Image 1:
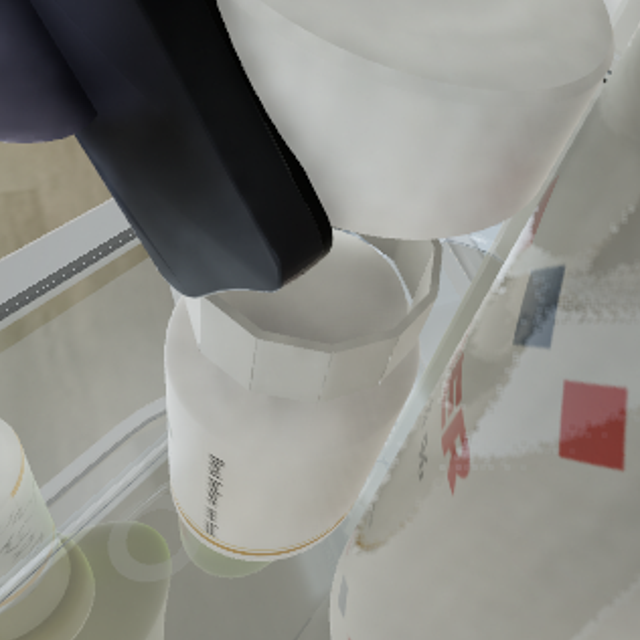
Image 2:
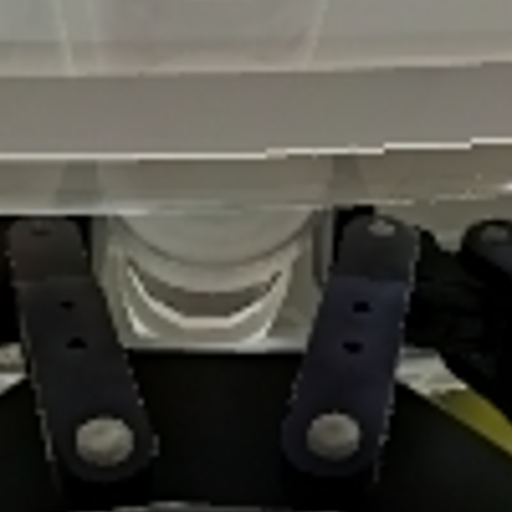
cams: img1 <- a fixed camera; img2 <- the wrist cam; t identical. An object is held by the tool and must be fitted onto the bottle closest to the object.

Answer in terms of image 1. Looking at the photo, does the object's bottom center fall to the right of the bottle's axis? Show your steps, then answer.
Bottom at (378, 97), bottle at (323, 243)
Gap along the axis ≈ 30.4 mm
Pushed straight on, it lands at (336, 253)
Its miss has a component of 14.7 px to the right
Scale that way ≈ 6.78 px/mm
Offset = 14.7 / 6.78 = 2.2 mm
So: yes
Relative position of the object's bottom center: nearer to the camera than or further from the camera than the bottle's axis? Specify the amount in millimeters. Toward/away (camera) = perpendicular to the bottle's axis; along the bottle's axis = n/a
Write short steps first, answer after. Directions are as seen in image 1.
Image 1: bottom at (378, 97), bottle at (323, 243)
Image 2: bottom at (212, 187), bottle at (207, 239)
Let g be the gap along the axis, d the offset away from image 1's camera, and s the offset to the right in image 1
s ≈ 2.2 mm
In image 1 it looks 18.3 mm out along the axis: 0.64 g + 0.77 d - 0.01 s = 18.3
In image 2 it looks 10.6 mm out along the axis: 0.27 g - 0.6 d + 0.76 s = 10.6
Solving: g = 30.2 mm, d = -1.3 mm
So: nearer, 1.3 mm
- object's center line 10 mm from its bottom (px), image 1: (399, 25)
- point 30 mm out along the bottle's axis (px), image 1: (361, 87)
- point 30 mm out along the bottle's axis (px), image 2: (212, 200)
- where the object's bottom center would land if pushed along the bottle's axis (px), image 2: (207, 228)
